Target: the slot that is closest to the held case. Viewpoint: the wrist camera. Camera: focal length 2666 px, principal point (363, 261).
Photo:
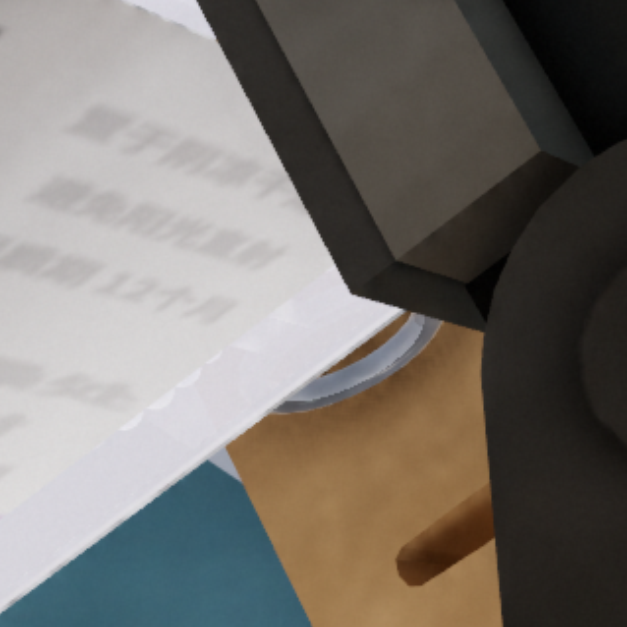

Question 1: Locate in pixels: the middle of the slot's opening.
(487, 512)
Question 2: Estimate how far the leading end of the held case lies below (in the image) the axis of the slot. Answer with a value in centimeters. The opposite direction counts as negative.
-0.8
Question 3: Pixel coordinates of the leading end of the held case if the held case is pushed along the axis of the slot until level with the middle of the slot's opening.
(414, 363)
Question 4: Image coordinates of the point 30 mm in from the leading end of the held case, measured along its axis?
(87, 273)
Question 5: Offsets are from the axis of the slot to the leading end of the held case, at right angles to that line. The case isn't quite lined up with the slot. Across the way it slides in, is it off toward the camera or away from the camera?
away
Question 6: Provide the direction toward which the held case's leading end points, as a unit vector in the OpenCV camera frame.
[0.51, 0.17, 0.84]
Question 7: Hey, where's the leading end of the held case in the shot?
(399, 359)
